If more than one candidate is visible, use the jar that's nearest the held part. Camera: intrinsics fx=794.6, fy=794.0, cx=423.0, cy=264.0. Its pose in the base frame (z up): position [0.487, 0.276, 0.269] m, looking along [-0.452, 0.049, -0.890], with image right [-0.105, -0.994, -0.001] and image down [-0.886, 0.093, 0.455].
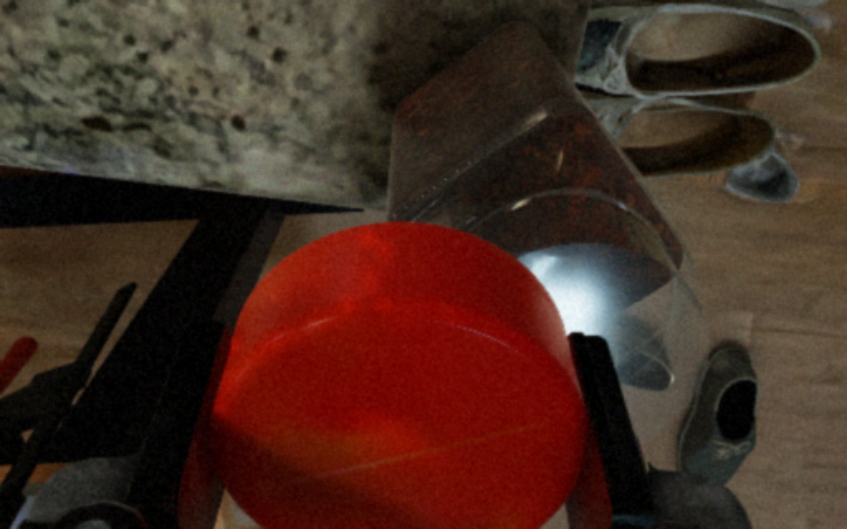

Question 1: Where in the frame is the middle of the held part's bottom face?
(399, 362)

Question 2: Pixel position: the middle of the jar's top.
(572, 364)

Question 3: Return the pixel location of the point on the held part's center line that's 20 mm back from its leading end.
(396, 448)

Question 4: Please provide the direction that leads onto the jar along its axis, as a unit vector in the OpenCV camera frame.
[0.00, -0.46, 0.89]

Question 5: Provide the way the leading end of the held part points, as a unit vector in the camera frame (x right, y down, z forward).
[0.00, -0.54, 0.84]

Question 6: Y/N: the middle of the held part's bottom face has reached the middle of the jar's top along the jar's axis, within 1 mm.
no

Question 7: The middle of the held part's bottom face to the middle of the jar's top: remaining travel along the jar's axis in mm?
11.5 mm

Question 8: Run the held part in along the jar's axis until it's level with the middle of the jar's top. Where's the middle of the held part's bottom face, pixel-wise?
(401, 326)

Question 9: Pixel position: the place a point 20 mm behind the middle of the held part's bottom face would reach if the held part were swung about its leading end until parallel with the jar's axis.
(396, 439)

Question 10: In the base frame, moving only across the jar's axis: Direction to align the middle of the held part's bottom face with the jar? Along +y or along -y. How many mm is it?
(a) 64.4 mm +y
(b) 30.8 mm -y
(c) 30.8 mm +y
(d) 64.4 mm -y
b

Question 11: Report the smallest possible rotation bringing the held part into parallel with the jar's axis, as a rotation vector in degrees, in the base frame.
[1, 5, 0]

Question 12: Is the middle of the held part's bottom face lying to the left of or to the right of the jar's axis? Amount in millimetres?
left, 30.3 mm

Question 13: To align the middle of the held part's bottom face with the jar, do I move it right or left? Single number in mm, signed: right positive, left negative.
30.3

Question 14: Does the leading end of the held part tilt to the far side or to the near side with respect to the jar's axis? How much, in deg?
near side, 5 deg

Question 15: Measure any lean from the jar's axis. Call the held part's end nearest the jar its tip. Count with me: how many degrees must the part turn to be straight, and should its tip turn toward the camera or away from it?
5 degrees, away from the camera.

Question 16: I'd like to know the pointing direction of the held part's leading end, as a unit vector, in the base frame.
[0.09, -0.01, -1.00]

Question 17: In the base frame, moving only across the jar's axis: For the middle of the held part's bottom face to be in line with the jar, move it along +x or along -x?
-x

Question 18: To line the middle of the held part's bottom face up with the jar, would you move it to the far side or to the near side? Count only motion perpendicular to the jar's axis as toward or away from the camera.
far side

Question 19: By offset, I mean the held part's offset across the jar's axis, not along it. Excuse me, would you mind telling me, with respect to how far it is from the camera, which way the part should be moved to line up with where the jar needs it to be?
Farther from the camera
